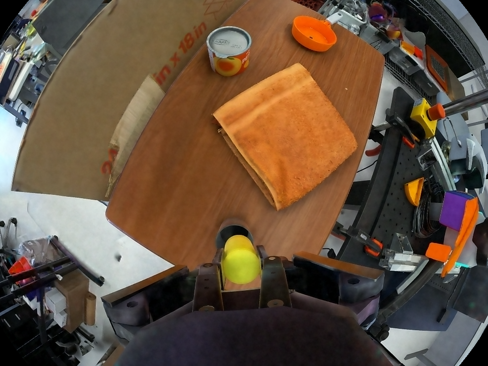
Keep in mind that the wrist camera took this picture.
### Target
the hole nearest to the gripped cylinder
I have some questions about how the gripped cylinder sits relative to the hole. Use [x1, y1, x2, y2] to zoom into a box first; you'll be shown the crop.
[190, 200, 290, 300]
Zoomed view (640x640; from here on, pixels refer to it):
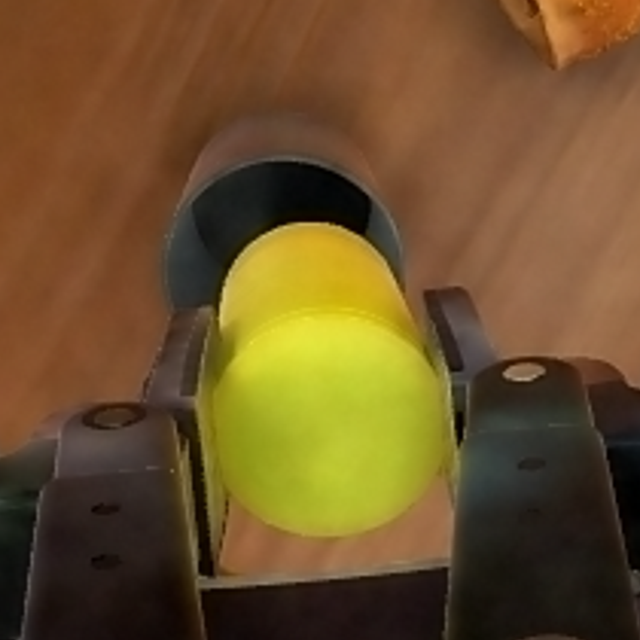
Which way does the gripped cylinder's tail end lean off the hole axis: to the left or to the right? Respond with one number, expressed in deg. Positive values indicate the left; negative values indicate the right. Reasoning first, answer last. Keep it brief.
Leading end at [309, 307]
50 mm back along its center line: [325, 406]
If it were straight, that would be at [321, 417]
The difference has a component of 4.7 px to the right
At about 7.84 px/mm, that's 4.7 / 7.84 = 0.6 mm
Its tail end leans asin(0.6 / 50) = 1° that way, so its leading end points to the left
Answer: -1
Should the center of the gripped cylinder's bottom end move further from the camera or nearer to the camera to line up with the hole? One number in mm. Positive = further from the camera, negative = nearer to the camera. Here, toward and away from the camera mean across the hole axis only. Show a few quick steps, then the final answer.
Leading end at [309, 307], hole at [283, 273]
Gap along the axis ≈ 15.4 mm
Pushed straight in, it lands at [307, 282]
Its miss has a component of 10.2 px further from the camera
Scale that way ≈ 5.32 px/mm
Offset = 10.2 / 5.32 = 1.9 mm
Answer: -1.9
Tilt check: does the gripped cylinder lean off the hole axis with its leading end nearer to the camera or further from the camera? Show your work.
If it were straight, the gripped cylinder would be seen about 17° from end-on
It's seen about 15° from end-on
Its tail end leans 17 - 15 = 2° nearer to the camera, so its leading end points further from the camera
Answer: further
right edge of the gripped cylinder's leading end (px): [398, 301]
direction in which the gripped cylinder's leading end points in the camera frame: [-0.07, 0.07, 1.00]
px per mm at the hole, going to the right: 5.6
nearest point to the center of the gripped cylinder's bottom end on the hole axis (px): [284, 297]
